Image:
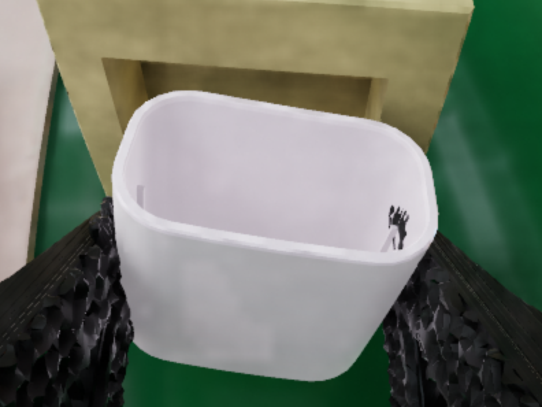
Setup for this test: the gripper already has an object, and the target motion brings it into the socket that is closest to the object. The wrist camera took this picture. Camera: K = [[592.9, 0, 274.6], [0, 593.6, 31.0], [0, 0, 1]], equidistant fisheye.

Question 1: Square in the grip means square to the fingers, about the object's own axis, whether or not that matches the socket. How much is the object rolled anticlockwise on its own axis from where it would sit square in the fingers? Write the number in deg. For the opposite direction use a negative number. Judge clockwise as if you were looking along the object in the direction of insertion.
-7
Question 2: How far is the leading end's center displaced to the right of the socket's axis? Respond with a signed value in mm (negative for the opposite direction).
+4.9
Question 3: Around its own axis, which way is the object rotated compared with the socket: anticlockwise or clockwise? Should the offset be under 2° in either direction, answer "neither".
Clockwise
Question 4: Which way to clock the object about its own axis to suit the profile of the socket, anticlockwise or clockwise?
Anticlockwise
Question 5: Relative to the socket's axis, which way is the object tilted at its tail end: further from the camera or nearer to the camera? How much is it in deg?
9° nearer
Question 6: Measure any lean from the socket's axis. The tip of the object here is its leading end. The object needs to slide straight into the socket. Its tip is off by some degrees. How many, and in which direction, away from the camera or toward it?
9 degrees, away from the camera.
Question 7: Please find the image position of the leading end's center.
(266, 191)
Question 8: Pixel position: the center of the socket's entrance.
(244, 149)
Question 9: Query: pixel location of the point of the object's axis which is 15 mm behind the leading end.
(258, 261)
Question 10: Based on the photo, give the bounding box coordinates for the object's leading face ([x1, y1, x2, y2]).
[164, 84, 399, 267]
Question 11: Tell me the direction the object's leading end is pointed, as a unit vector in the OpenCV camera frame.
[0.07, -0.56, 0.83]
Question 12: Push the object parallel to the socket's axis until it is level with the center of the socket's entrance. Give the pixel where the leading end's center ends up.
(270, 155)
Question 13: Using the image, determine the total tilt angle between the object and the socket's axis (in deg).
9
